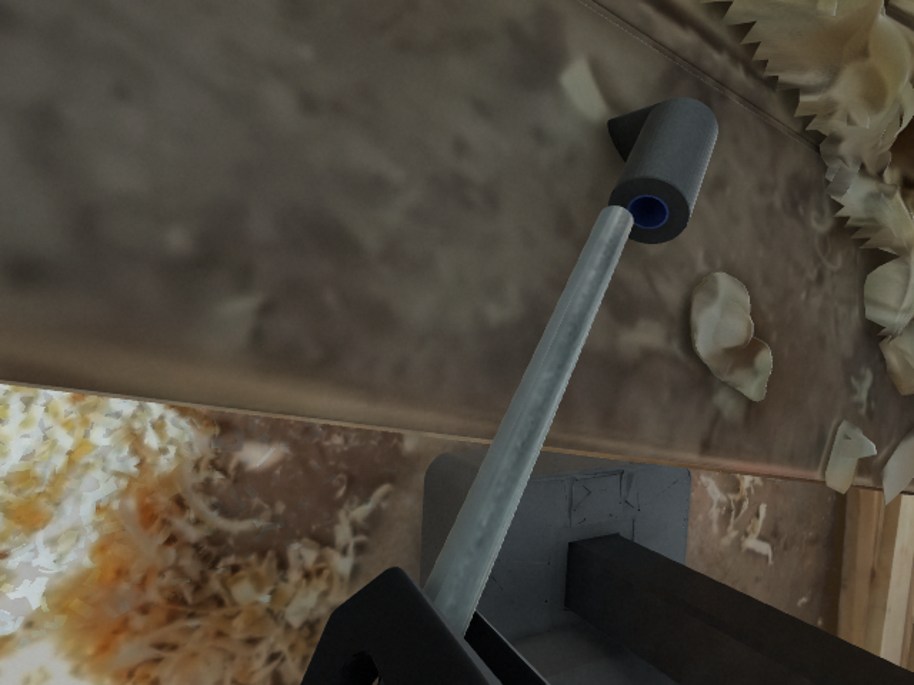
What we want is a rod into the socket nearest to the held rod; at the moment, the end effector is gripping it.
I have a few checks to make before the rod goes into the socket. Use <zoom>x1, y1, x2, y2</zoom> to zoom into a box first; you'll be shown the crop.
<zoom>510, 70, 750, 310</zoom>
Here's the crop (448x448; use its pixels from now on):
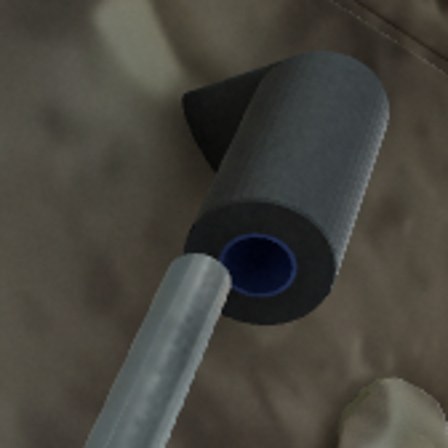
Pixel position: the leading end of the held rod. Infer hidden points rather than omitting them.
(200,276)
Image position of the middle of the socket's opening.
(257,266)
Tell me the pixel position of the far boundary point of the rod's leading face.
(190,299)
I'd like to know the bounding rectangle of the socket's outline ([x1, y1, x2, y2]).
[223, 237, 292, 293]
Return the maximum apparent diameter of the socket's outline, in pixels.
70 px
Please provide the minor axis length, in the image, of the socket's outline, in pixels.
55 px
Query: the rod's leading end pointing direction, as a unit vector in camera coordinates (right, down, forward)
[0.41, -0.72, 0.56]
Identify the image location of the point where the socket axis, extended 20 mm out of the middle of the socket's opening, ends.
(220,356)
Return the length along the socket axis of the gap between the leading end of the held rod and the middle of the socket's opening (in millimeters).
12.5 mm
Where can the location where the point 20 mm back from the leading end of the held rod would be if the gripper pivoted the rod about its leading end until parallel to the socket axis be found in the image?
(156,374)
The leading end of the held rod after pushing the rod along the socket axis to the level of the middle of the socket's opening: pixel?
(224,221)
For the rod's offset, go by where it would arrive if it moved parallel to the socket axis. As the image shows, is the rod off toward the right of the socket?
No
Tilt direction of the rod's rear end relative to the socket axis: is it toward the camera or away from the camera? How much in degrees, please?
Away, 1 degree
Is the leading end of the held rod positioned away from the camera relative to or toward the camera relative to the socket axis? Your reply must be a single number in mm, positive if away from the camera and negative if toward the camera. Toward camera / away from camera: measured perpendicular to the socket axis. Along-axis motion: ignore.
-5.1
